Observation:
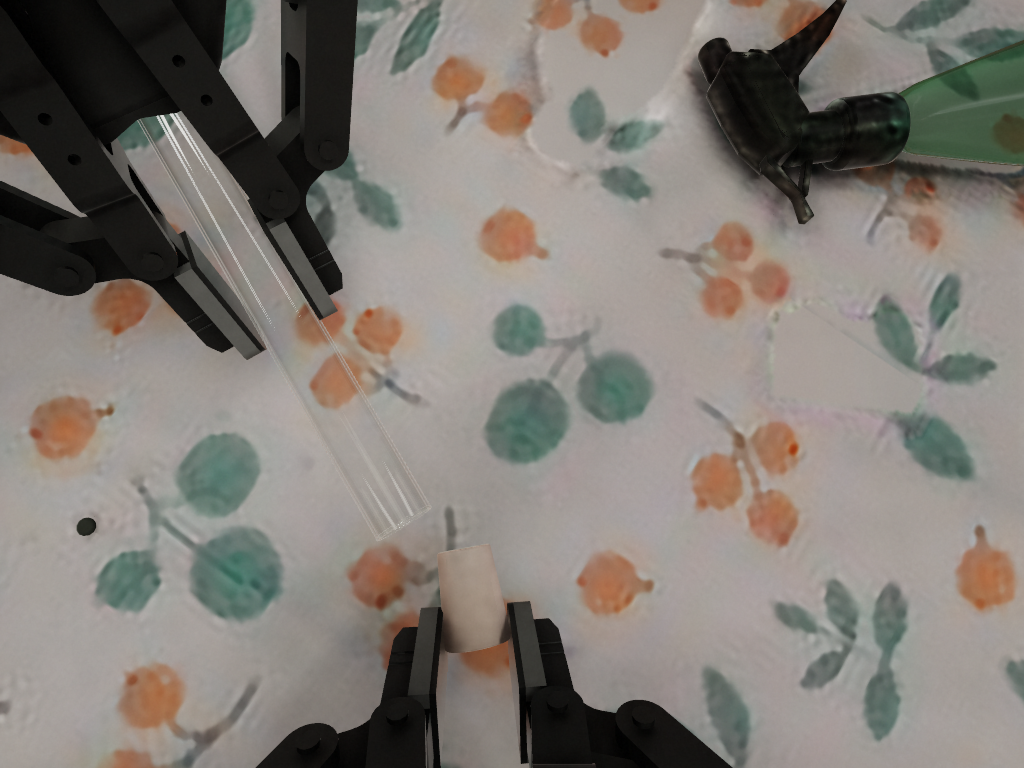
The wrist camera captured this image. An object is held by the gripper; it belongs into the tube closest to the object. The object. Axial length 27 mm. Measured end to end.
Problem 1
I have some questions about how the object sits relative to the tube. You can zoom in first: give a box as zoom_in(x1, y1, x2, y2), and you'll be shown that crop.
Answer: zoom_in(290, 350, 600, 660)
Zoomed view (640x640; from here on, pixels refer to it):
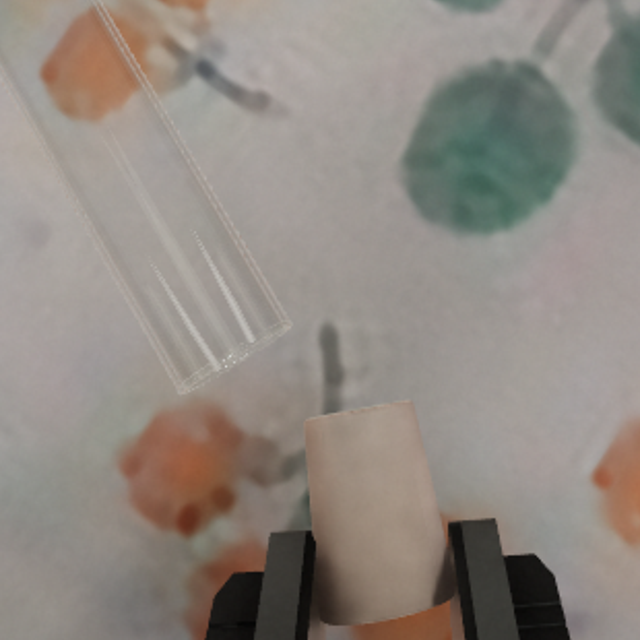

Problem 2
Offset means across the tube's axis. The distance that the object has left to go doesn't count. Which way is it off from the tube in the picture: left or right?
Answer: Right

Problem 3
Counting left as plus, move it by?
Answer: 11.4 mm

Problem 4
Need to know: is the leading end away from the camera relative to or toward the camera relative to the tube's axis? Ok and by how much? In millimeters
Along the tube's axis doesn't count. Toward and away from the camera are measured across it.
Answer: Can't tell exactly from this view: probably between 14.0 mm toward and 7.0 mm away. A closer look or another angle would help.

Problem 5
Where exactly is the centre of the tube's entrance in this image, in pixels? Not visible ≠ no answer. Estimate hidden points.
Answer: (237, 360)

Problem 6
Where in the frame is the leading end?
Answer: (358, 409)

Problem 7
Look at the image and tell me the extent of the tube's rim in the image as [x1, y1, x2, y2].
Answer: [187, 329, 286, 391]

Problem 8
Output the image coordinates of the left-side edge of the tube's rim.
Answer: (186, 391)

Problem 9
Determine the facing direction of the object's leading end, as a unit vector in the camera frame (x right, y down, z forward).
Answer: [-0.18, -0.96, 0.23]

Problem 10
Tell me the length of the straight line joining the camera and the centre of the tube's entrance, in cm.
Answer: 19.7 cm

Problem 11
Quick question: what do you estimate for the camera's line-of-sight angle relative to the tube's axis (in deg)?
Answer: 87 degrees

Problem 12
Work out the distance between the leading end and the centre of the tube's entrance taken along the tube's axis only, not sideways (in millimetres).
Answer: 15.7 mm

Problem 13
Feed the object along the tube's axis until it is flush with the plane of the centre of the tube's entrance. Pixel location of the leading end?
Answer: (302, 315)

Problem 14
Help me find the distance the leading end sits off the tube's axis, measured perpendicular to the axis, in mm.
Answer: 15.5 mm
